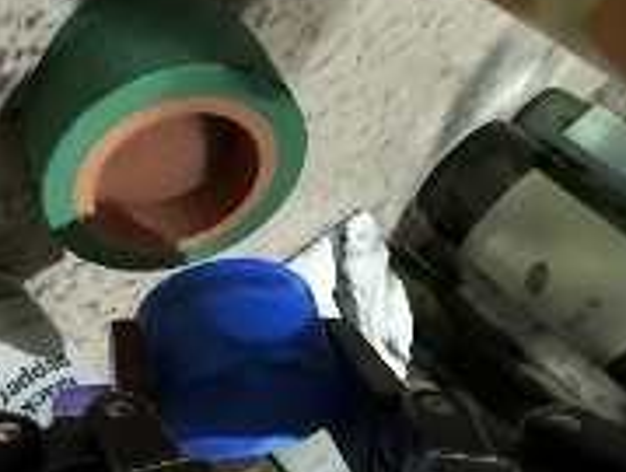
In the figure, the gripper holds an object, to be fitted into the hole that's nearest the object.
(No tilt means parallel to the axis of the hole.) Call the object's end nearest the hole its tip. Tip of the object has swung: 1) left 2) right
2
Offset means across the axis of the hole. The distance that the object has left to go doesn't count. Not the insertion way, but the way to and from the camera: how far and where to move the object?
10.9 mm closer to the camera
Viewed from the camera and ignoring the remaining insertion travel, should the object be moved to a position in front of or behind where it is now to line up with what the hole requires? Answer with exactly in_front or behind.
in_front
